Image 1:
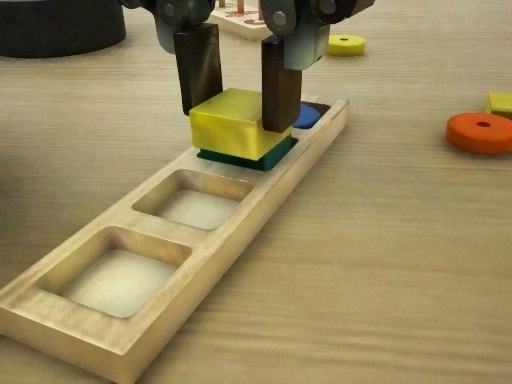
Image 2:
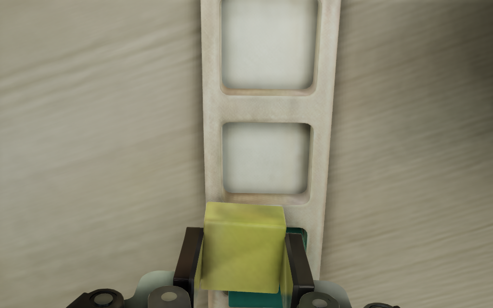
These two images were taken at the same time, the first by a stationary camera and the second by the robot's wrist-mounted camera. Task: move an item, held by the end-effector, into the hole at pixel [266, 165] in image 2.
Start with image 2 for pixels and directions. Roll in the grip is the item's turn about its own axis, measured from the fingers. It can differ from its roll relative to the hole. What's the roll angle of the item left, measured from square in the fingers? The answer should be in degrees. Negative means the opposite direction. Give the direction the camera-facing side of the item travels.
-0.5

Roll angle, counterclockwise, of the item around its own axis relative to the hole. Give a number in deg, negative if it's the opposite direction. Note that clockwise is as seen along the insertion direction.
-3.9

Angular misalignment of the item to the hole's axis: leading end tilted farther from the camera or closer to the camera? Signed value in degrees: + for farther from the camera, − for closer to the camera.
-0.3

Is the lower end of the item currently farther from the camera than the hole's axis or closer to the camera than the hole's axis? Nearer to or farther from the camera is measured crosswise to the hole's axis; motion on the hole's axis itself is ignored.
farther

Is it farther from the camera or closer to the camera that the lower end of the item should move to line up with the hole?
closer
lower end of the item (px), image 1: [243, 140]
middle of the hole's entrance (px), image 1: [194, 195]
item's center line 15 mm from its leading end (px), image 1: [241, 107]
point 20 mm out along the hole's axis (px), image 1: [190, 152]
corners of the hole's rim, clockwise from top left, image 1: [126, 208], [180, 166], [258, 183], [213, 231]
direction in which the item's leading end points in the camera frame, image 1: [0.04, 0.87, 0.49]
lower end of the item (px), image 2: [242, 236]
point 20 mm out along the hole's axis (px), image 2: [267, 185]
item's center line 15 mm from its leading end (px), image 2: [242, 256]
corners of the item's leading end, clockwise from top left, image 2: [206, 200], [283, 205], [275, 269], [203, 265]
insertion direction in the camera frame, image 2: [0.01, -0.37, 0.93]
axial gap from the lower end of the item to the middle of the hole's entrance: 16 mm
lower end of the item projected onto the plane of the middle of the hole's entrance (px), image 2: [242, 217]
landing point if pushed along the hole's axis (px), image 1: [244, 172]

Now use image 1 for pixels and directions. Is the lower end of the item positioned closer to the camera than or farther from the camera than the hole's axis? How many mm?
farther, 17 mm

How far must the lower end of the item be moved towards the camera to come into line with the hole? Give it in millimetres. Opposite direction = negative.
17
